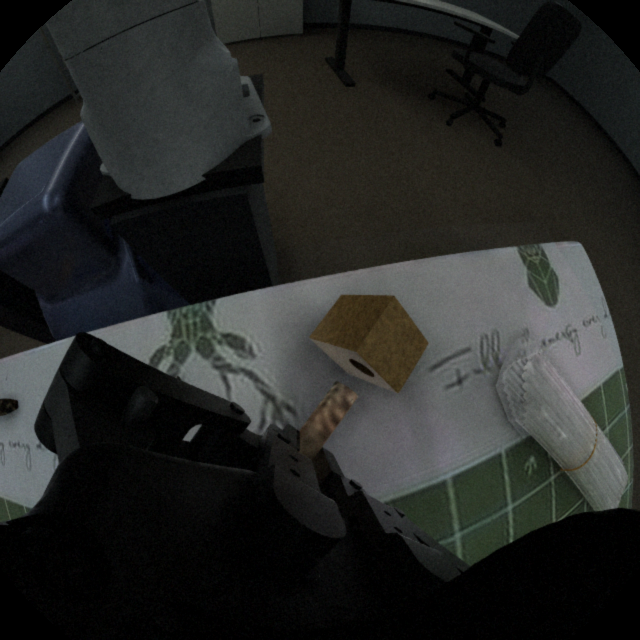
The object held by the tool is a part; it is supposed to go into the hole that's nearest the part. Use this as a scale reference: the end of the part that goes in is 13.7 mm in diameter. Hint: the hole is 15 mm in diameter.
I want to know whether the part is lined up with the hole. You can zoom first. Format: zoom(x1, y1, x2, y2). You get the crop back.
zoom(290, 350, 440, 500)
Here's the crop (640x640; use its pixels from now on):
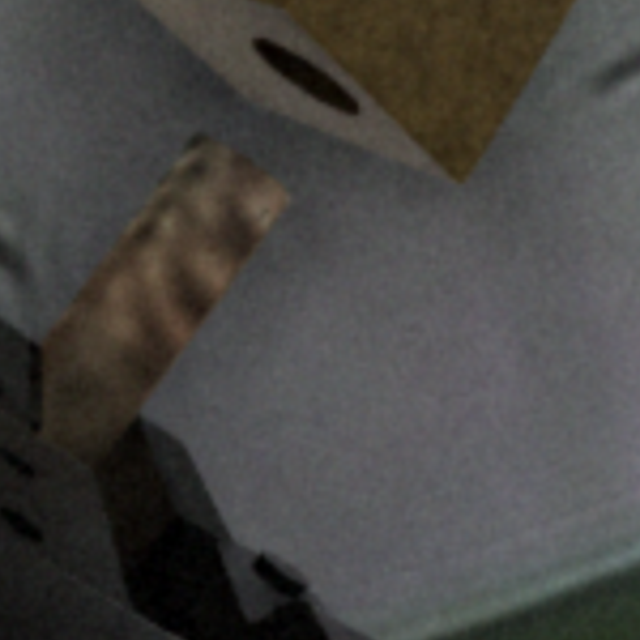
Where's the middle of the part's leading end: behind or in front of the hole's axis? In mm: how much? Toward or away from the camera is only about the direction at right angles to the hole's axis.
Can't tell exactly from this view: probably between 3.0 mm in front and 8.0 mm behind. A closer look or another angle would help.
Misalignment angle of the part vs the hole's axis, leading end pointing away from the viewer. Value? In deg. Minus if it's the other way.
0
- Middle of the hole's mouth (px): [305, 76]
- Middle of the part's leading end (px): [244, 163]
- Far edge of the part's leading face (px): [239, 169]
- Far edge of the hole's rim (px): [298, 87]
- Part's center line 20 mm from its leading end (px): [142, 304]
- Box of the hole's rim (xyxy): [252, 38, 360, 114]
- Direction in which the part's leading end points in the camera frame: [0.59, -0.77, 0.27]
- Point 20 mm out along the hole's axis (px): [205, 219]
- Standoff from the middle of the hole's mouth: 12.0 mm
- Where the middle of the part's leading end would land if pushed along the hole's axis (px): [302, 80]
